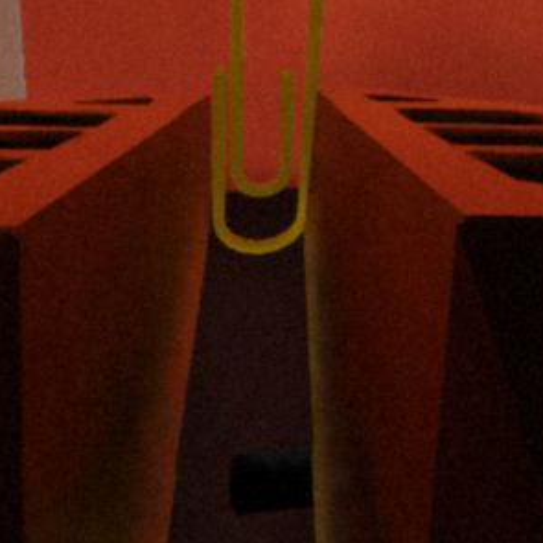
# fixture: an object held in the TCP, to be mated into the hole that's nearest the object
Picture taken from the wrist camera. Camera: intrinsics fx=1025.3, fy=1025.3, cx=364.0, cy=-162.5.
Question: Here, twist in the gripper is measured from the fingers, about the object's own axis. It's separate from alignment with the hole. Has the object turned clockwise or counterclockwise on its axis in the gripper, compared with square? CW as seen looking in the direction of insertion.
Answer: Counterclockwise

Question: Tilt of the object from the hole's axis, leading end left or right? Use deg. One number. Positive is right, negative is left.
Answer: 1

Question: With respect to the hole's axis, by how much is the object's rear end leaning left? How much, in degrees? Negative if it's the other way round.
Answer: 1

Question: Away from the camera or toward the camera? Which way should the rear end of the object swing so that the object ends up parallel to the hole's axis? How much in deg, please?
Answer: 1° toward

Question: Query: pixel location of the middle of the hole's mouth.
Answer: [294, 477]

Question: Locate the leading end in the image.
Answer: [260, 251]

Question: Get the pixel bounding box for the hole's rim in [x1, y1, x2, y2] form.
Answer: [227, 441, 364, 515]

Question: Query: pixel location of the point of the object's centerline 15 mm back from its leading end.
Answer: [263, 128]

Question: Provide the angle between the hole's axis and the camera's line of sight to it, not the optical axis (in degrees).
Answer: 31

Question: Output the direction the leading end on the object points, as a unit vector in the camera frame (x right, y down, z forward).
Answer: [-0.06, 0.90, 0.44]

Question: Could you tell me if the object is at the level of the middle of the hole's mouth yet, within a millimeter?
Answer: No

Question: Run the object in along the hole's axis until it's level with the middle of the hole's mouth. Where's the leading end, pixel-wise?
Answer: [250, 473]
